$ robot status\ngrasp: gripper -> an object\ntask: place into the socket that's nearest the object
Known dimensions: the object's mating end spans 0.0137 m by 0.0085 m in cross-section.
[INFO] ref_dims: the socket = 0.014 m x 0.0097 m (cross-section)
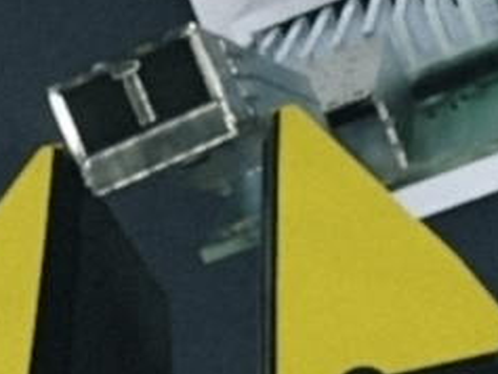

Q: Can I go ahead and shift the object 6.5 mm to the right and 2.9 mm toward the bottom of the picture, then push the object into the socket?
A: Not yet. Swing the object's back end 6° to the right and 13° toward the bottom of the picture, pivoting on its leading end. Twist it 3° clockwise, as seen from its back end. Then make that move, and push it straight in.
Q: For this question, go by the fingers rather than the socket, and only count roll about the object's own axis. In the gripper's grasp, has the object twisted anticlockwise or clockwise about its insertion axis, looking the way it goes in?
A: Anticlockwise
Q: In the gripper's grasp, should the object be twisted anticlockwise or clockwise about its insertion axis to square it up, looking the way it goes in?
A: Clockwise
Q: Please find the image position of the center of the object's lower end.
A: [266, 135]
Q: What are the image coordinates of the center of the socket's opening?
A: [328, 157]
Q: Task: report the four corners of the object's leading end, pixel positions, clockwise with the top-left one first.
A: [195, 125], [309, 74], [340, 146], [224, 196]
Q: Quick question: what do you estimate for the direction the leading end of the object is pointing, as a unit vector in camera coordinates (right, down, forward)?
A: [0.28, 0.02, 0.96]
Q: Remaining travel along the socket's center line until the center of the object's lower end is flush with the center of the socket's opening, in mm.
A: Can't tell exactly from nearly end-on: roughly 0 to 22 mm. A look from the side would settle it.
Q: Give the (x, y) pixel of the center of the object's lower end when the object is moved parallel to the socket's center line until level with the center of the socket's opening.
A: [269, 129]
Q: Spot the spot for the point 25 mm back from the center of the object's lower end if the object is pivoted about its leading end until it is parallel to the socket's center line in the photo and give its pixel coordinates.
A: [243, 184]
